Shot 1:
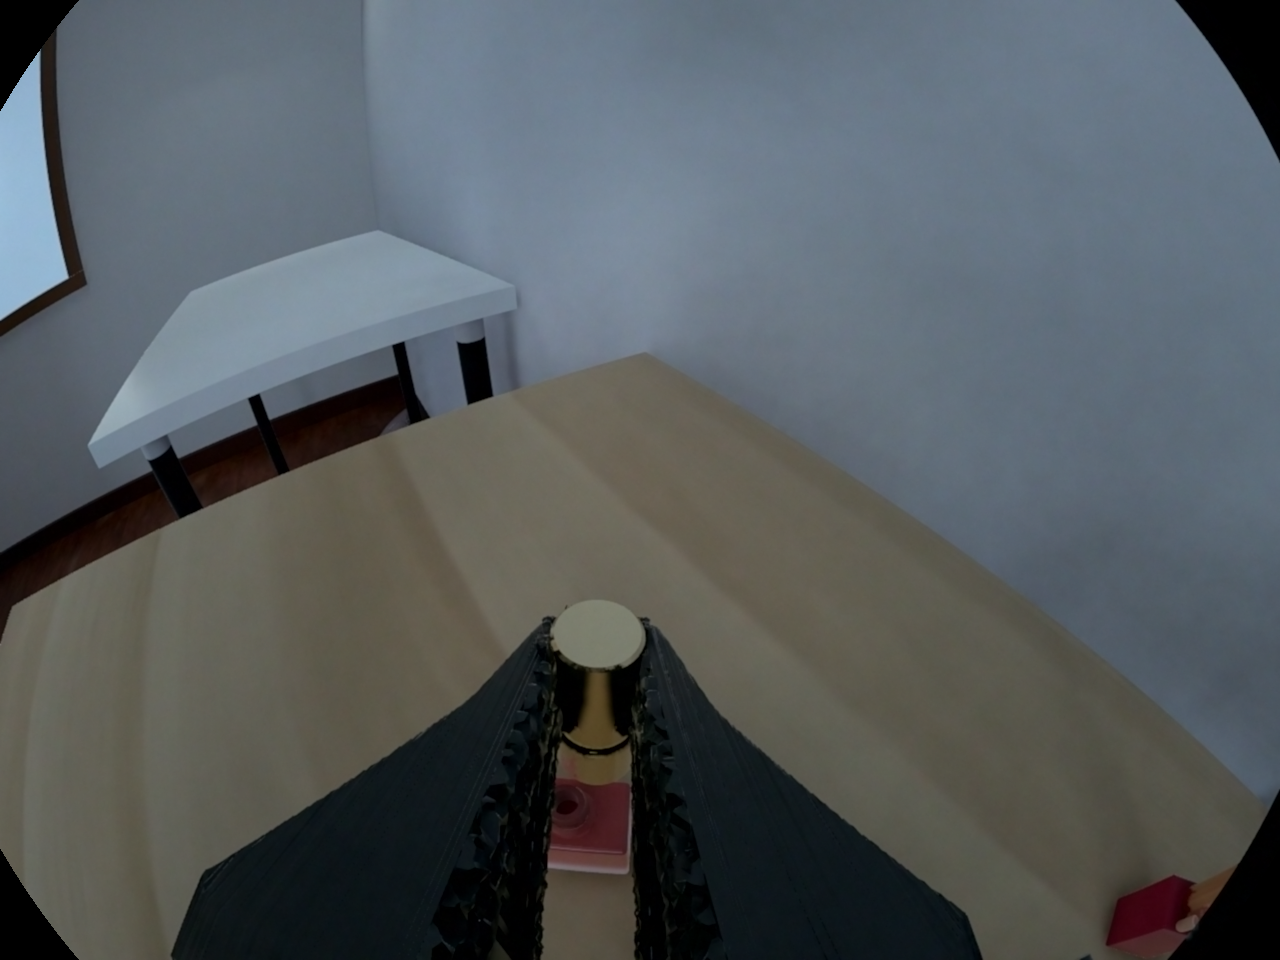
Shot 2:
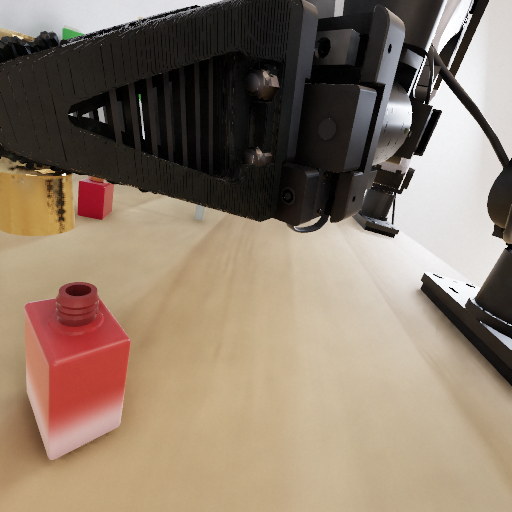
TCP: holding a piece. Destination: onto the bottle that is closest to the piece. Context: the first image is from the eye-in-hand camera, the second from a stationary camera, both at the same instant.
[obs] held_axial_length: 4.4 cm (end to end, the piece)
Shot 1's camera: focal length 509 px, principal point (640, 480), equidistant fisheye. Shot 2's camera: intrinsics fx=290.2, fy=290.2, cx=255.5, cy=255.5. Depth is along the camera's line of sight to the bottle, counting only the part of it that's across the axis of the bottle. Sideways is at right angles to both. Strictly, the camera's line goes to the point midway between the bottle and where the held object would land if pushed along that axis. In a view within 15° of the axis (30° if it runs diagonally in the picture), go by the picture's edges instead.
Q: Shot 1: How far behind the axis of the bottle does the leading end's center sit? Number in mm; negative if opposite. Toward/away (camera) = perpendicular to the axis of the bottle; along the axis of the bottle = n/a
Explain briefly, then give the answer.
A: Shot 1: leading end at (596, 750), bottle at (564, 802)
Shot 2: leading end at (38, 225), bottle at (78, 290)
Let g be the gap along the axis, d the offset away from shot 1's camera, and s the offset to the right in shot 1
s ≈ 10.5 mm
In shot 1 it looks 8.6 mm out along the axis: 0.3 g + 0.95 d - 0.12 s = 8.6
In shot 2 it looks 18.1 mm out along the axis: 0.85 g - 0.31 d + 0.41 s = 18.1
Solving: g = 17.9 mm, d = 4.7 mm
Answer: 4.7
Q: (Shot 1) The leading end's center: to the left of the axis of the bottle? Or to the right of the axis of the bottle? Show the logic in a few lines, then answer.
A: Leading end at (596, 750), bottle at (564, 802)
Gap along the axis ≈ 17.8 mm
Pushed straight on, it lands at (600, 776)
Its miss has a component of 41.9 px to the right
Scale that way ≈ 4.0 px/mm
Offset = 41.9 / 4.0 = 10.5 mm
Answer: right
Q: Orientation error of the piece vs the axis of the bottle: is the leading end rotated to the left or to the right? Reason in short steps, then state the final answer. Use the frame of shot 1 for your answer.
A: Leading end at (596, 750)
30 mm back along its center line: (597, 679)
If it were straight, that would be at (586, 687)
The difference has a component of 12.4 px to the right
At about 5.64 px/mm, that's 12.4 / 5.64 = 2.2 mm
Its rear end leans asin(2.2 / 30) = 4° that way, so its leading end points to the left
Answer: left
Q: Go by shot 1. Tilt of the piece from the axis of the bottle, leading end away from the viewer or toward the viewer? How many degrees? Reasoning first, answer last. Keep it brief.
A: Leading end at (596, 750)
30 mm back along its center line: (597, 679)
If it were straight, that would be at (586, 687)
The difference has a component of 6.6 px away from the viewer
At about 4.84 px/mm, that's 6.6 / 4.84 = 1.4 mm
Its rear end leans asin(1.4 / 30) = 3° that way, so its leading end points toward the viewer
Answer: 3° toward
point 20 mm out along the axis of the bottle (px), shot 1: (554, 777)
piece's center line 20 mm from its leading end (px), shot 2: (30, 149)
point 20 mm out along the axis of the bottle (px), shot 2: (81, 228)
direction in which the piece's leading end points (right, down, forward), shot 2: [-0.17, 0.91, 0.37]
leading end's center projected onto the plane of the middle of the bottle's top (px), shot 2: (39, 281)
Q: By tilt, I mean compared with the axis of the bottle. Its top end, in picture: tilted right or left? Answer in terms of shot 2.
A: left
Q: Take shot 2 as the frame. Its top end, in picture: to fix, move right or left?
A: right
